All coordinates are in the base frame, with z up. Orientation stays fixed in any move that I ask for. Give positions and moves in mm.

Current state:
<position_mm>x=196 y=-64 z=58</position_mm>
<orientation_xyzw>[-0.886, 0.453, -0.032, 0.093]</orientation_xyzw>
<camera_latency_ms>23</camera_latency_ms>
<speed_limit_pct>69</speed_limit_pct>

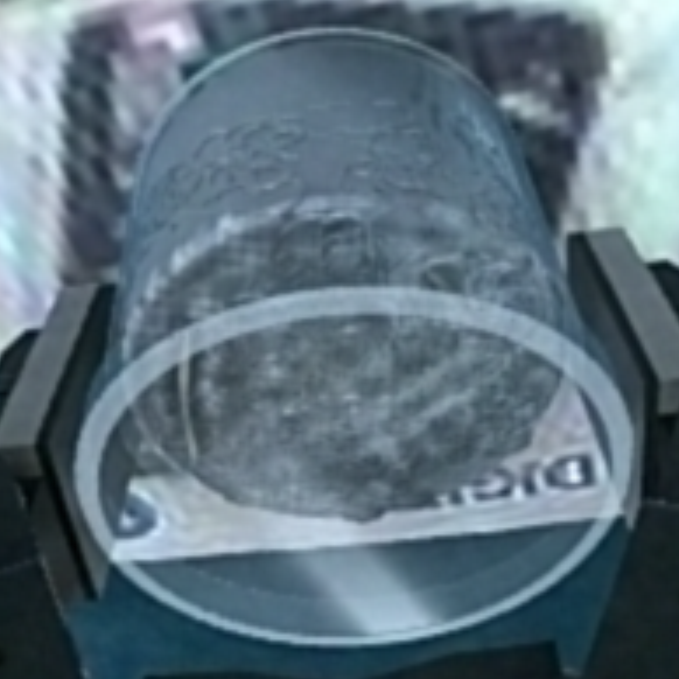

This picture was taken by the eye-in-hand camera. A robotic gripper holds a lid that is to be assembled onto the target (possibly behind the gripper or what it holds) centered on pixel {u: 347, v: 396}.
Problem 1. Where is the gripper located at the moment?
x=196 y=-64 z=58
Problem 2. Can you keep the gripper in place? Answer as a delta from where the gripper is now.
x=0 y=0 z=0
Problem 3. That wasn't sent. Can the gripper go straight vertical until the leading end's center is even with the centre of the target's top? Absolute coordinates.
x=196 y=-64 z=47
